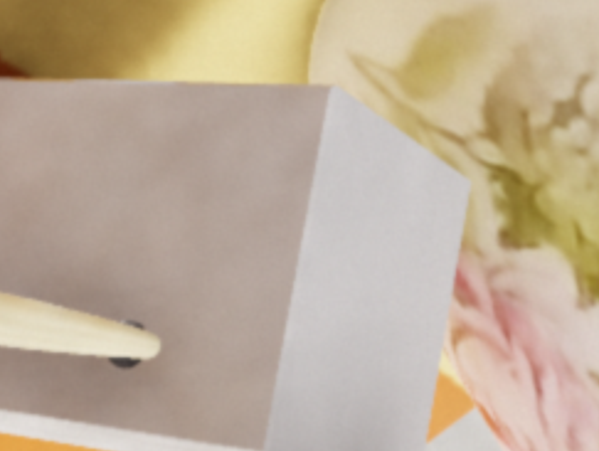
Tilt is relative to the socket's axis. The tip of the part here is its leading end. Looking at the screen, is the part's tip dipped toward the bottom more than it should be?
No

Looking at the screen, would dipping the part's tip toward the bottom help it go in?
Yes

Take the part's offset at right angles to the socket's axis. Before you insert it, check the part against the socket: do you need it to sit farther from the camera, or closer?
Farther

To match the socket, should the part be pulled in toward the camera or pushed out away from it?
Pushed out

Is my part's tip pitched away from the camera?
No.
